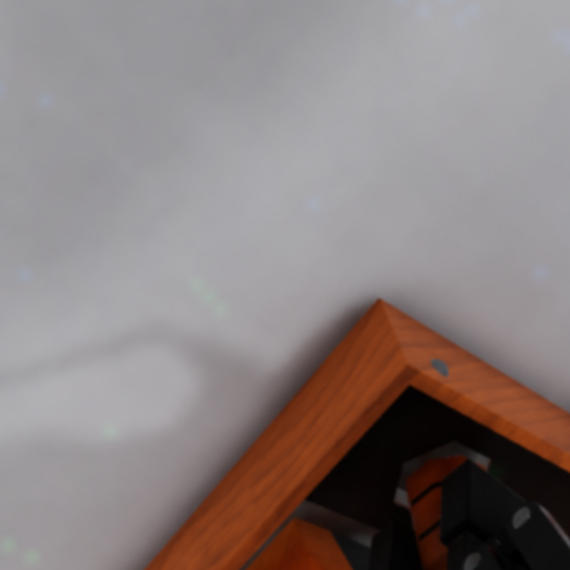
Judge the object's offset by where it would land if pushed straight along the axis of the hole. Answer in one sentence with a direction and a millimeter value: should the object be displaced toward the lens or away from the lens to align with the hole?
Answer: It should be displaced 1.7 mm away from the lens.

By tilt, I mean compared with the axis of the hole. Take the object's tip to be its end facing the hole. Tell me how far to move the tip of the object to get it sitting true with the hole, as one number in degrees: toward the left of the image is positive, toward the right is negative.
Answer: 7°

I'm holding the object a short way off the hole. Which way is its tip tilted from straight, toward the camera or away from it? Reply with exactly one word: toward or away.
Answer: toward

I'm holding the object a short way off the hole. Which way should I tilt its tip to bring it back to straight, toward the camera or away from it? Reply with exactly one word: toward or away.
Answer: away
